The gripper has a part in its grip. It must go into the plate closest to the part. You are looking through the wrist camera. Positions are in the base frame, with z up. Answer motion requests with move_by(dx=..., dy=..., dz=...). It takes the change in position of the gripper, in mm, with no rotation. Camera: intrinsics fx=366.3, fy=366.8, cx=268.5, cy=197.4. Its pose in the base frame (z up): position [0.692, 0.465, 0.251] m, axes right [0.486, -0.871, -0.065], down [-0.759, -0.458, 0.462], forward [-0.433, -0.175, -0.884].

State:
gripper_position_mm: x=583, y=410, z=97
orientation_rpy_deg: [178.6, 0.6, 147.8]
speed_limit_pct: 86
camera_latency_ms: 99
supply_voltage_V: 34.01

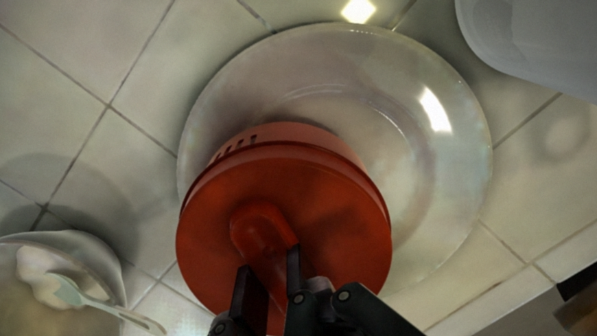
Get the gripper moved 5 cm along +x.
move_by(dx=50, dy=0, dz=0)
